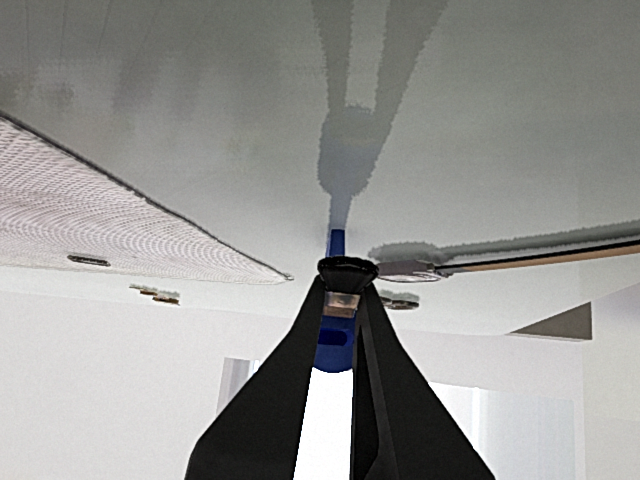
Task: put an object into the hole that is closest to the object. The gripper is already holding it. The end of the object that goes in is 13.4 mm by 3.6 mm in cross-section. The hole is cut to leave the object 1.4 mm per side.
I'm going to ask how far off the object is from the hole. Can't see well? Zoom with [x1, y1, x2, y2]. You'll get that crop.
[260, 260, 400, 400]
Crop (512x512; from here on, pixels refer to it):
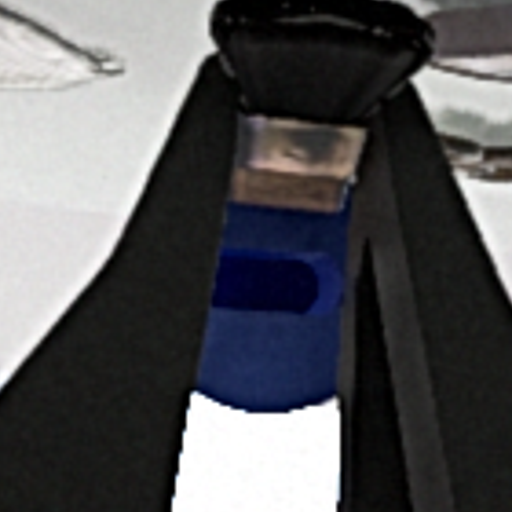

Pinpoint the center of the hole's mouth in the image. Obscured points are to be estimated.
[267, 280]

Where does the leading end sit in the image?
[284, 196]

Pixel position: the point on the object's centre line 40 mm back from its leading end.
[327, 8]

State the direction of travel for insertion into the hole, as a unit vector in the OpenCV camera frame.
[-0.04, 0.23, 0.97]

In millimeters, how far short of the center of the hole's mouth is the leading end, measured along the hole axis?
Hard to tell from nearly end-on: roughly 3 to 22 mm. A look from the side would help.

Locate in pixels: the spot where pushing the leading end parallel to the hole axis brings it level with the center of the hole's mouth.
[277, 201]

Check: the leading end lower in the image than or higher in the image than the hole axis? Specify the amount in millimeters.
higher, 8 mm

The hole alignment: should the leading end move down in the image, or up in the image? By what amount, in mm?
down, 8 mm

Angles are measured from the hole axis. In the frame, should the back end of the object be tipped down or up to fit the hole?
down

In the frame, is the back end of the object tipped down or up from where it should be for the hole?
up

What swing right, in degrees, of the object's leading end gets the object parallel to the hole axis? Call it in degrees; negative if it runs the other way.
1

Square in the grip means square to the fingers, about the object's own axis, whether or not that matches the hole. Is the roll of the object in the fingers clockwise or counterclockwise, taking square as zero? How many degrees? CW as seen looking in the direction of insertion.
0°
